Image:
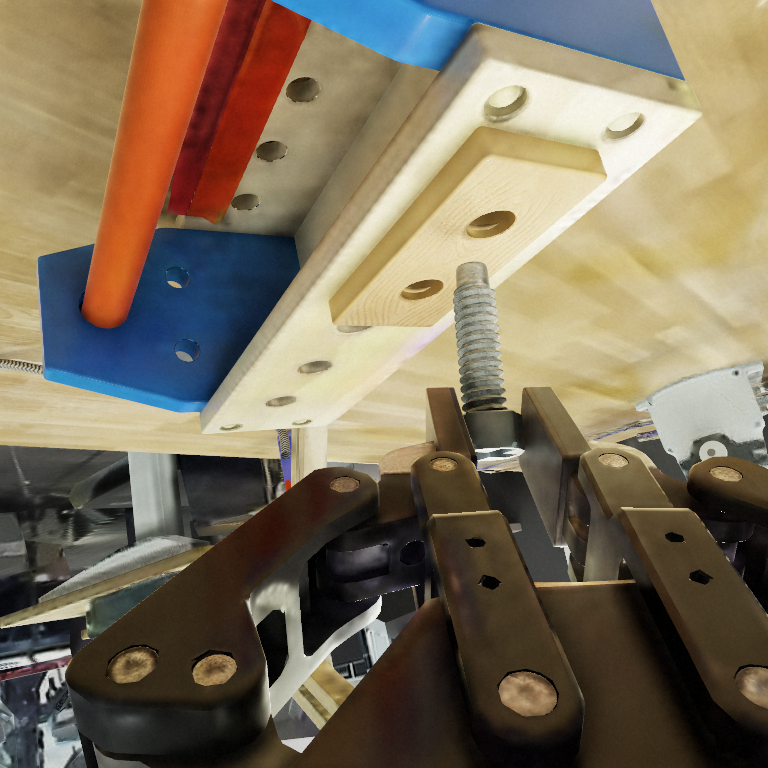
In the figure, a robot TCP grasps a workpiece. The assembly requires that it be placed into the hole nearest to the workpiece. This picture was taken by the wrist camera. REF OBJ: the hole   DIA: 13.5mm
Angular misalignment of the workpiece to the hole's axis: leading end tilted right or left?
Right
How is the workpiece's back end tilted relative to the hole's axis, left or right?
Left
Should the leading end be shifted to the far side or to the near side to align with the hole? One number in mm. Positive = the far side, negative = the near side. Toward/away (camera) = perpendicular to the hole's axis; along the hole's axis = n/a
-1
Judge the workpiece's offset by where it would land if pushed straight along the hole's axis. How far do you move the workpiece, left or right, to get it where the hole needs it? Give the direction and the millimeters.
8 mm right
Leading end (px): (471, 267)
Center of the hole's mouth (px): (491, 225)
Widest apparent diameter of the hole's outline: 51 px
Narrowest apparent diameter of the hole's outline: 24 px
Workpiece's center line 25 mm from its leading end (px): (479, 355)
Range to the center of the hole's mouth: 19.3 cm
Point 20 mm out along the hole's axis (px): (510, 291)
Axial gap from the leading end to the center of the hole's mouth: 10 mm
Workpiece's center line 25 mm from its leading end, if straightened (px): (495, 352)
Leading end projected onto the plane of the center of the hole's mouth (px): (462, 236)
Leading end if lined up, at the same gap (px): (500, 256)
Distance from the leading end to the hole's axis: 8 mm
